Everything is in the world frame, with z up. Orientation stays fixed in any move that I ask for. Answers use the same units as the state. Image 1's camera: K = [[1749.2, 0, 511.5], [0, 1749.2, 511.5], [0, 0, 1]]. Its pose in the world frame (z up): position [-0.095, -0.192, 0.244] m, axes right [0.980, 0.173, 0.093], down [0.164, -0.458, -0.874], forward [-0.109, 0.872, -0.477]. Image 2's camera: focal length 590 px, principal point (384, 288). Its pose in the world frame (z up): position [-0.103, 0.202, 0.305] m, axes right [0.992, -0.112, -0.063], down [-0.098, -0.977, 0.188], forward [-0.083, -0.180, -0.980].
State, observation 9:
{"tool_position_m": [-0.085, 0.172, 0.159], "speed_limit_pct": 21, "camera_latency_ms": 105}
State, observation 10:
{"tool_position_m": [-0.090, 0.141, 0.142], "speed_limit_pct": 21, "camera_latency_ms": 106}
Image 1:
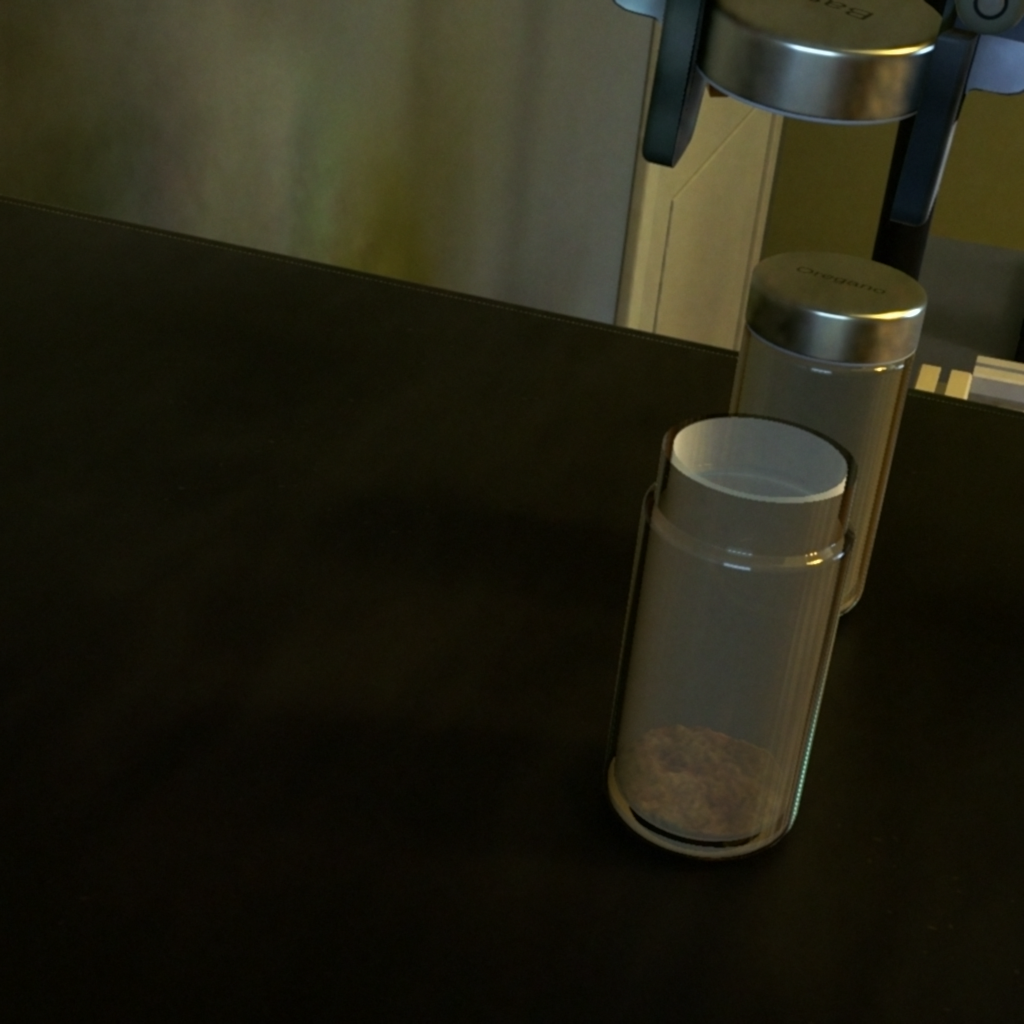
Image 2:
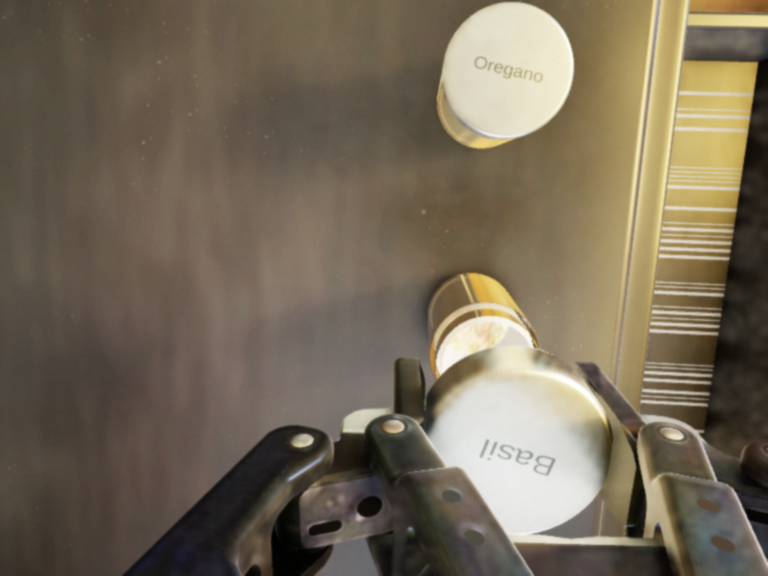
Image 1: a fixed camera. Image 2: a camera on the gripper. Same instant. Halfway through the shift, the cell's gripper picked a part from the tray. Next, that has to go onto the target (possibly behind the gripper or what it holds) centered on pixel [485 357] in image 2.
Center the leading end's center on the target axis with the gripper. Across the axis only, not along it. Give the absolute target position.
[-0.087, 0.131, 0.142]
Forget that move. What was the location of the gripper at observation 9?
[-0.085, 0.172, 0.159]
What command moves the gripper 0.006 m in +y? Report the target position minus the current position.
[0.000, 0.006, 0.000]
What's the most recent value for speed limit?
21%
